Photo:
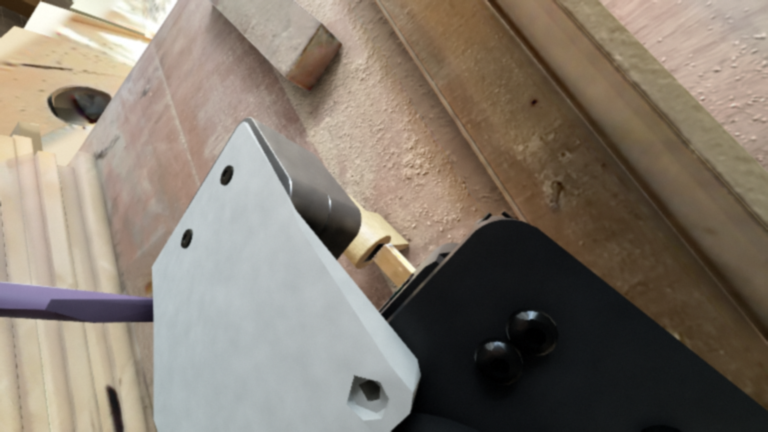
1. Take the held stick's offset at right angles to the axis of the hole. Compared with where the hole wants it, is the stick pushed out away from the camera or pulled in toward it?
Pulled in
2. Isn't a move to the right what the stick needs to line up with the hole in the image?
No
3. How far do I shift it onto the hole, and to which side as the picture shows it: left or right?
4 mm to the left
